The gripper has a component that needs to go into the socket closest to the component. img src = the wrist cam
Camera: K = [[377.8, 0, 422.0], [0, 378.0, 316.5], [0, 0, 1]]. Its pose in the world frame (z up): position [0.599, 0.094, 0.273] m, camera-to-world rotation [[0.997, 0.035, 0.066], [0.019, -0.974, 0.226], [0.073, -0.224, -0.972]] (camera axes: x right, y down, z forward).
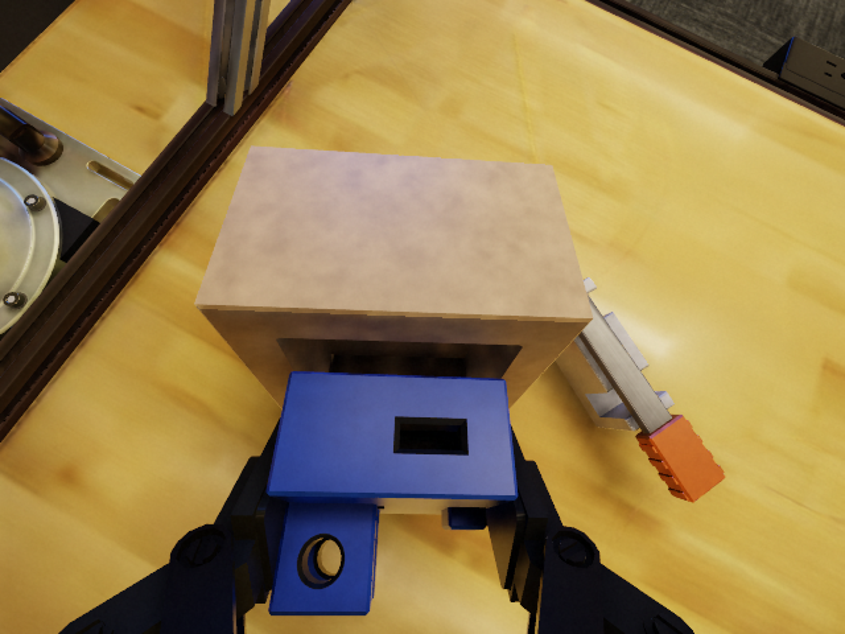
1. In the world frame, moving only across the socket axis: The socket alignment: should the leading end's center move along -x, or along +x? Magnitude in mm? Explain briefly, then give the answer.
Move right ≈ 0.2 mm, along [1.00, 0.00, 0.01]
Move farther from the camera ≈ -8.7 mm, along [0.01, -0.30, -0.95]
x: 0.2 × 1.0 + -8.7 × 0.01 = 0.1 mm
=> +x, 0.1 mm
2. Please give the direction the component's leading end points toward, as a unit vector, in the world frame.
[0.01, 0.96, -0.29]
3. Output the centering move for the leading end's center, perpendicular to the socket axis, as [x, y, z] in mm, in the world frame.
[0.1, 2.6, 8.3]
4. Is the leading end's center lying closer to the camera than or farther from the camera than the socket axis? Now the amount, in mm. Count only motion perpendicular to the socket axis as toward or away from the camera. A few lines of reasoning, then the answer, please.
Leading end at (397, 412), socket at (398, 393)
Gap along the axis ≈ 4.5 mm
Pushed straight in, it lands at (398, 400)
Its miss has a component of 7.6 px farther from the camera
Scale that way ≈ 0.87 px/mm
Offset = 7.6 / 0.87 = 8.7 mm
=> farther, 8.7 mm
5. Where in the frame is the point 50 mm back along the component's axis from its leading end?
(390, 573)
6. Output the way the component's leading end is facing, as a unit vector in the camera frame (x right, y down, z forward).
[0.01, -0.86, 0.50]
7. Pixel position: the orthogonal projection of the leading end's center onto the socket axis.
(398, 405)
